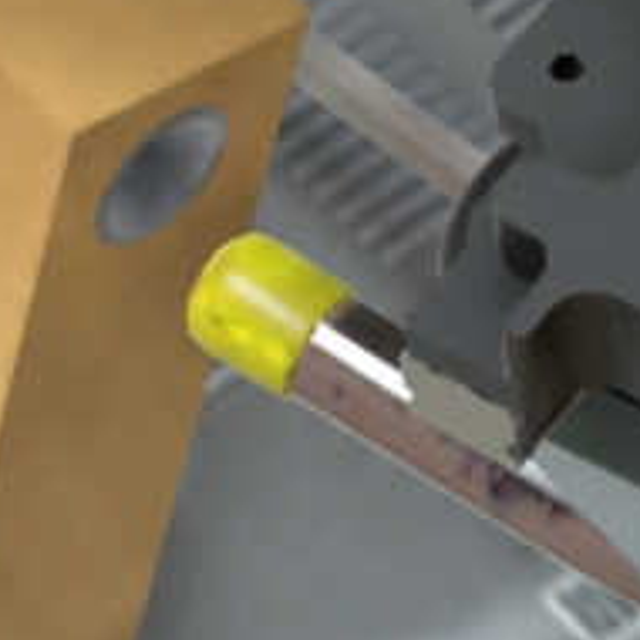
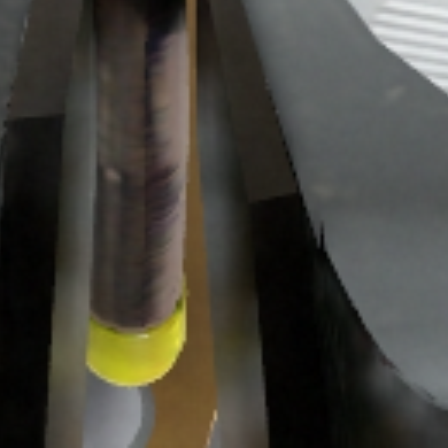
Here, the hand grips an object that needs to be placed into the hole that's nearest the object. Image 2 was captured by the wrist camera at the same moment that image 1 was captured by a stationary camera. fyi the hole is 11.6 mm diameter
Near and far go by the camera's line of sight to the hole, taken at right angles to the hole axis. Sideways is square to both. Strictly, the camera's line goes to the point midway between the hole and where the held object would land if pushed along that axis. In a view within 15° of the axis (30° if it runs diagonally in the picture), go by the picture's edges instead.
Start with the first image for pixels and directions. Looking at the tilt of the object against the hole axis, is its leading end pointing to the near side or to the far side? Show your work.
If it were straight, the object would be seen about 65° from end-on
It's seen about 71° from end-on
Its back end leans 71 - 65 = 6° to the far side, so its leading end points to the near side
So: Near side
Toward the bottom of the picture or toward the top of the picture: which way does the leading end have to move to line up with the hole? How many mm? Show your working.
Leading end at (214, 279), hole at (162, 175)
Gap along the axis ≈ 9.1 mm
Pushed straight in, it lands at (139, 210)
Its miss has a component of 41.0 px toward the bottom of the picture
Scale that way ≈ 12.48 px/mm
Offset = 41.0 / 12.48 = 3.3 mm
So: 3.3 mm up
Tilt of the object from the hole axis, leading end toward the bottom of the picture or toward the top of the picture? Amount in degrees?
10 degrees down
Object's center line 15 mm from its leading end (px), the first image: (367, 374)
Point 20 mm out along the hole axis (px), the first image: (331, 329)
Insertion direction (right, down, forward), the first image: [-0.66, -0.59, 0.46]
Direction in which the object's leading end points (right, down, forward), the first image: [-0.80, -0.49, 0.35]
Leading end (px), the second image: (129, 344)
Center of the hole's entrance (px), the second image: (84, 404)
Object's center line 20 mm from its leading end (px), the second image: (131, 233)
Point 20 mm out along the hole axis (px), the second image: (127, 310)
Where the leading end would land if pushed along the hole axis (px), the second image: (110, 385)
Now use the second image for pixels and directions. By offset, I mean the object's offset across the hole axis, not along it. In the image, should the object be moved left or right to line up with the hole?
Left
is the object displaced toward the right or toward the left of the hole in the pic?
toward the right
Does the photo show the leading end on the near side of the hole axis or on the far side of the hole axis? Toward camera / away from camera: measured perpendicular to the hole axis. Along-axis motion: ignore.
Far side
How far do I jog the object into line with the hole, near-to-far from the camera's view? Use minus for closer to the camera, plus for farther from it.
-3.1 mm
